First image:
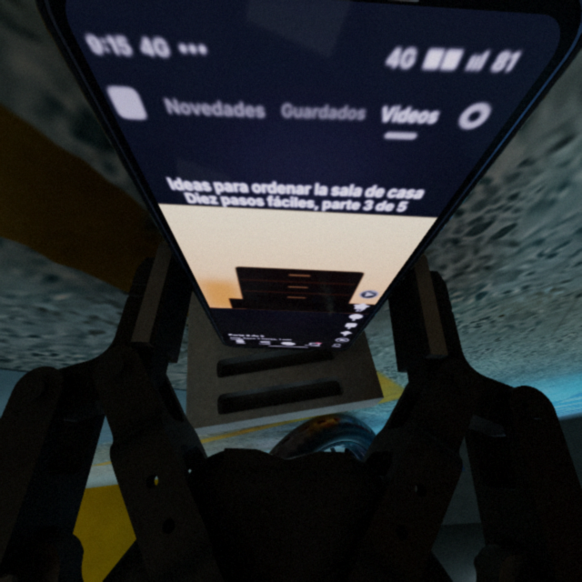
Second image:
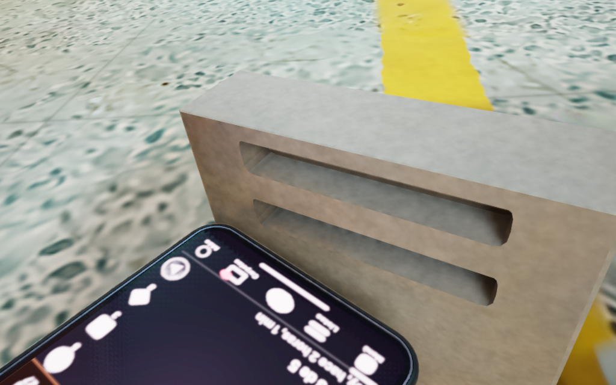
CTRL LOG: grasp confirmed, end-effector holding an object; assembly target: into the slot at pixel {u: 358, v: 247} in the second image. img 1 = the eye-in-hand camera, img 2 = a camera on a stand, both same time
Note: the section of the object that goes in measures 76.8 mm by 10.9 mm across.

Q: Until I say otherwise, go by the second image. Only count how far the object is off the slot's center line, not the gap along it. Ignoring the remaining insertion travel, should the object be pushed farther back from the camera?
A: No.
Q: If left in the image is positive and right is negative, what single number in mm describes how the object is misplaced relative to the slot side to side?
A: +5.0 mm
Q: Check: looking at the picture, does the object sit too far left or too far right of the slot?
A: Too far left
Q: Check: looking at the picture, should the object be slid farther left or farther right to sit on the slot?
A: Farther right
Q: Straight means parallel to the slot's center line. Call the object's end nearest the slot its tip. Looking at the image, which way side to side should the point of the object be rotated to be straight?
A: Left
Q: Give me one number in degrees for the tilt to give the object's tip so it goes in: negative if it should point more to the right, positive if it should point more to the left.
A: +6°
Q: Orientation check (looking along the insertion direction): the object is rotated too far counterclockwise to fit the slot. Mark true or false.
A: False
